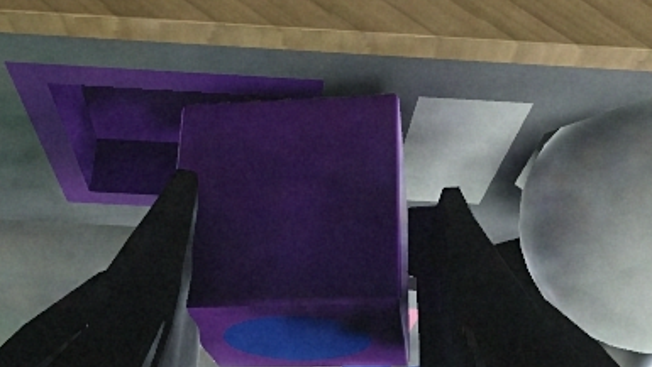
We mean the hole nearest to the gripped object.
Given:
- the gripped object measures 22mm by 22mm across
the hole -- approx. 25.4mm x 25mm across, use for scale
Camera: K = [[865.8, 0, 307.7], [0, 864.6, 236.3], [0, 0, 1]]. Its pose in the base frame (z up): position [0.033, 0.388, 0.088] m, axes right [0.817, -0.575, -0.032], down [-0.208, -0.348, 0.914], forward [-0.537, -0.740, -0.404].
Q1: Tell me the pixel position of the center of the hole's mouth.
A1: (178, 149)
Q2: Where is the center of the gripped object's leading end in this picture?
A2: (303, 150)
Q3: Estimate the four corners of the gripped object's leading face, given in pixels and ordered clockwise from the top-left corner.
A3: (181, 101), (398, 89), (406, 190), (229, 197)
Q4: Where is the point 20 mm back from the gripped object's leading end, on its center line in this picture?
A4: (298, 320)
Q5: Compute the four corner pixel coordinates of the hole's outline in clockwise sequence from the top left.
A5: (47, 81), (292, 98), (281, 202), (86, 190)
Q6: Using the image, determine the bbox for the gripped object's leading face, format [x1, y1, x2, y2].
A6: [181, 89, 406, 197]
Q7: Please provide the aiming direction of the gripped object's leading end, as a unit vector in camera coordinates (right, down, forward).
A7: [0.03, -0.91, 0.40]
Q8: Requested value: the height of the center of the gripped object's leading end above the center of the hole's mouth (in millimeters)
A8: 2.0 mm
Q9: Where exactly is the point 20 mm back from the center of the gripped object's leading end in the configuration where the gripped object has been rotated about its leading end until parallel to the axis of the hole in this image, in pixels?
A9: (297, 320)
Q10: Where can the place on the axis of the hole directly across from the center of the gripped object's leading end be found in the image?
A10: (176, 164)
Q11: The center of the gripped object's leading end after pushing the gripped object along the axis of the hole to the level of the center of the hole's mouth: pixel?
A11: (304, 134)
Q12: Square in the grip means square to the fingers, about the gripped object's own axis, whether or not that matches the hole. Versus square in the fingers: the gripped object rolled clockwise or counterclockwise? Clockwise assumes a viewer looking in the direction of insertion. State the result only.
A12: Counterclockwise
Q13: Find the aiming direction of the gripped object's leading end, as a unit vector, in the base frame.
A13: [0.00, 0.00, -1.00]
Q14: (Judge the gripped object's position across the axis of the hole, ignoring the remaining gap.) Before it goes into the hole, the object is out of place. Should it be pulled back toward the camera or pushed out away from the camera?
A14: Pushed out
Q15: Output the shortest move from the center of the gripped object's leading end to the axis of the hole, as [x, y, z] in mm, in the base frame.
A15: [-14.5, 5.0, 0.0]
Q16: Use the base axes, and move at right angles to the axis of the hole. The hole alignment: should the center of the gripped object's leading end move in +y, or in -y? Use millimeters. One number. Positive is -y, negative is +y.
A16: -5.0
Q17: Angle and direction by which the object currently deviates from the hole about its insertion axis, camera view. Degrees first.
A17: 12° counterclockwise
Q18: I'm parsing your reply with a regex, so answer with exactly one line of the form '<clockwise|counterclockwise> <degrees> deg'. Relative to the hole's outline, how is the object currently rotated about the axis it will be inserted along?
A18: counterclockwise 12 deg
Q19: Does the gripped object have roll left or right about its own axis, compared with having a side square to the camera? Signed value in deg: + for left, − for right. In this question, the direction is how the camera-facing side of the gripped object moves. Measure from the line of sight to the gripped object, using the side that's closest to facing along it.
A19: 9
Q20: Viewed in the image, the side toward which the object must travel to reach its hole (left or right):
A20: Left
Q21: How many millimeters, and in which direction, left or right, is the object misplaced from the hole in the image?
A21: 14.2 mm, right
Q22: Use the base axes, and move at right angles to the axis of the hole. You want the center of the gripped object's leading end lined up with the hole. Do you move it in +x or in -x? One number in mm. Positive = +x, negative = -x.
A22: -14.5
